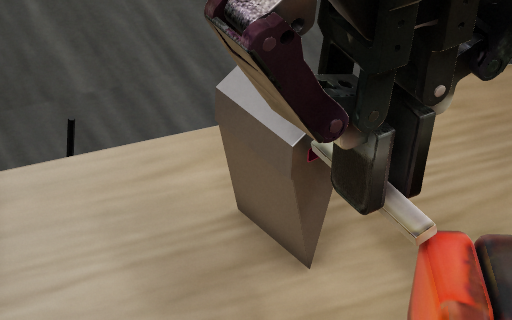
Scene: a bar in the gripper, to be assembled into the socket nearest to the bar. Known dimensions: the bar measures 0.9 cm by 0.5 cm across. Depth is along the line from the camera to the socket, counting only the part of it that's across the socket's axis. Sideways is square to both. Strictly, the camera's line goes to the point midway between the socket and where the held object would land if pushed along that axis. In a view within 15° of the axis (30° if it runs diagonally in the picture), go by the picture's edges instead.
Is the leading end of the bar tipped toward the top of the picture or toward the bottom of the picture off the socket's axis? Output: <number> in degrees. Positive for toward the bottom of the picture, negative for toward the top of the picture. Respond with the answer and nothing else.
-4

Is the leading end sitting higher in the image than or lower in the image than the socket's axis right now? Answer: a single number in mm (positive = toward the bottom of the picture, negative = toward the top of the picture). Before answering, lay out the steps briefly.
Leading end at [321, 140], socket at [319, 150]
Gap along the axis ≈ 0.4 mm
Pushed straight in, it lands at [320, 139]
Its miss has a component of 9.7 px toward the top of the picture
Scale that way ≈ 2.84 px/mm
Offset = 9.7 / 2.84 = 3.4 mm
So: -3.4

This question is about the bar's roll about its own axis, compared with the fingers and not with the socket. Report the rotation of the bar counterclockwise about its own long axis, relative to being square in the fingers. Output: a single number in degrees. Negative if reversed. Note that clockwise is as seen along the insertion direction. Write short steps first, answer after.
Across its leading end, its midline runs from [310, 146] to [331, 133]
Square in the fingers, that would run from [310, 144] to [331, 136]
So it's rolled about 16° counterclockwise
So: 16

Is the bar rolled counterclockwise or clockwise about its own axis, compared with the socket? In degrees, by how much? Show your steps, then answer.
Across its leading end, its midline runs from [310, 146] to [331, 133]
Matched to the socket, that would run from [310, 144] to [331, 136]
So it's rolled about 16° counterclockwise
So: counterclockwise, 16 degrees

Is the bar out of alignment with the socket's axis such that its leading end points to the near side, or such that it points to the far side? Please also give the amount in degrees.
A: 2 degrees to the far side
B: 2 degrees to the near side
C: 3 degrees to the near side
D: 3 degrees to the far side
A

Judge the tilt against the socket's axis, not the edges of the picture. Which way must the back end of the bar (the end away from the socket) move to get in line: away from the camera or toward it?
Away from the camera

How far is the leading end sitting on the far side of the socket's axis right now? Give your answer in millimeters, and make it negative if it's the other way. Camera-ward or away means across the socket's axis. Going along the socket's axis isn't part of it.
-3.6

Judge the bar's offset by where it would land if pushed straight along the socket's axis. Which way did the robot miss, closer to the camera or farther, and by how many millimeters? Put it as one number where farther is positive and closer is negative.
-3.6 mm
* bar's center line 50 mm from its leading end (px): [409, 220]
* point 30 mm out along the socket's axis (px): [375, 194]
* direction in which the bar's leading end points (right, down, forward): [-0.56, -0.54, 0.63]
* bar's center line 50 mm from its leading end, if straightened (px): [417, 213]
